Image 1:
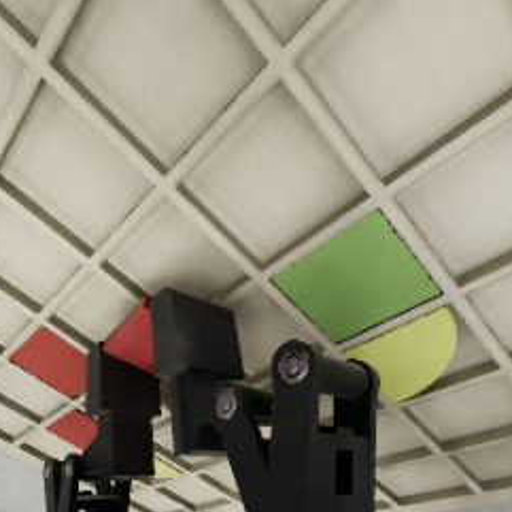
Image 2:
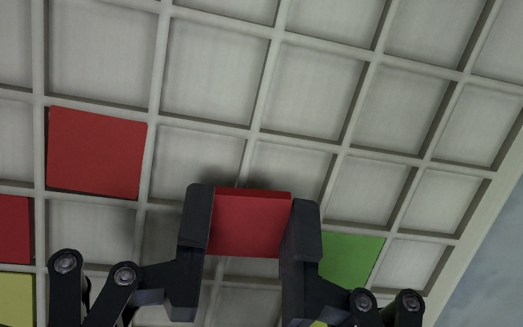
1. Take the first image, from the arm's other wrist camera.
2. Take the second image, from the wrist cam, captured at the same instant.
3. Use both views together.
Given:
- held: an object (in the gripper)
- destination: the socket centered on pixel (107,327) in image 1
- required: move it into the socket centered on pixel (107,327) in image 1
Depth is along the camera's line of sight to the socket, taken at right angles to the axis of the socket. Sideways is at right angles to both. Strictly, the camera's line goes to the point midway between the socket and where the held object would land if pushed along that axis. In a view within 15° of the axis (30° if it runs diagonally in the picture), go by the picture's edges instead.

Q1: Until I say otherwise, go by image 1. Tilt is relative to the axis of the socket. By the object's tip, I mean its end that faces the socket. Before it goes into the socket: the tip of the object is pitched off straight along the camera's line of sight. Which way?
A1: Toward the lens

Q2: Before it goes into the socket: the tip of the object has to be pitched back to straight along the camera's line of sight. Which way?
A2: Away from the lens

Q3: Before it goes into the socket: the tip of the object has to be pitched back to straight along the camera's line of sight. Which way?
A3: Away from the lens

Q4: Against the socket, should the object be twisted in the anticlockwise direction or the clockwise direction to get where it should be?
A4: clockwise

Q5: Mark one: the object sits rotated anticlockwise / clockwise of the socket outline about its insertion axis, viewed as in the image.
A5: anticlockwise

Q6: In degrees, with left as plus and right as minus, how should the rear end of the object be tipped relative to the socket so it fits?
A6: +8.5°

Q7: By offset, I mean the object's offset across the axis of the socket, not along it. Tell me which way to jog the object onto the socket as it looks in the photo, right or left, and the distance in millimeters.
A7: Left, 16.1 millimeters

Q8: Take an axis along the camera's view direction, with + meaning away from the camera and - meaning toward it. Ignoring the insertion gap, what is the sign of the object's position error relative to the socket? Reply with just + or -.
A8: -
